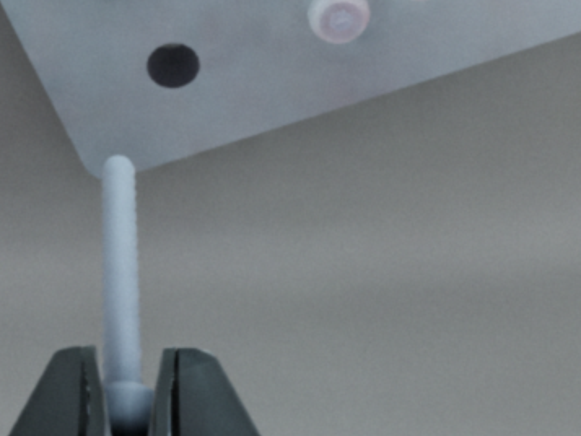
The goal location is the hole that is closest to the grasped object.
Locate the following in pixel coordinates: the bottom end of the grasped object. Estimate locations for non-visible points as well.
(118, 166)

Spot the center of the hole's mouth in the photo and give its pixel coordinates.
(173, 65)

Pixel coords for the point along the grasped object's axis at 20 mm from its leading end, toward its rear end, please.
(120, 295)

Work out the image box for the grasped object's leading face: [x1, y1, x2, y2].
[101, 153, 134, 180]

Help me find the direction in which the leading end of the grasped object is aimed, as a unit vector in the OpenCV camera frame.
[-0.03, -0.51, 0.86]

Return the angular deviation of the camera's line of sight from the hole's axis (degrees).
32

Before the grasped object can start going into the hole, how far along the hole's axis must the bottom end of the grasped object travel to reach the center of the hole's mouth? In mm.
14.3 mm

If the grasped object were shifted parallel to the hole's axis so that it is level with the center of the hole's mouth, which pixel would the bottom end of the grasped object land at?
(116, 92)

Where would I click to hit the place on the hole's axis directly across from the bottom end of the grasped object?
(179, 138)

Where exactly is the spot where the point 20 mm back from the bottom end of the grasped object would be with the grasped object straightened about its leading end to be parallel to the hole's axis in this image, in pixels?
(120, 296)

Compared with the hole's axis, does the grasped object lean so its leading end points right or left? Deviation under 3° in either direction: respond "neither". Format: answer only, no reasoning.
neither

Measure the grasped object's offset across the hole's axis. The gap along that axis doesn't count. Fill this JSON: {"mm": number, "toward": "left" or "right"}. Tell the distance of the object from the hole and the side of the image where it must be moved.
{"mm": 6.5, "toward": "right"}

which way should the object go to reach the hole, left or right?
right

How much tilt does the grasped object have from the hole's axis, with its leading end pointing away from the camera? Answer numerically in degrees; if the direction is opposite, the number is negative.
1

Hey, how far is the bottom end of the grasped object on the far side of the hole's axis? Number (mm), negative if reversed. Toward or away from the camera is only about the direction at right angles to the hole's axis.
3.2

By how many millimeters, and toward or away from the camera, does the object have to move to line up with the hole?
3.2 mm toward the camera.

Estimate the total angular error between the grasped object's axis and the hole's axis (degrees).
1
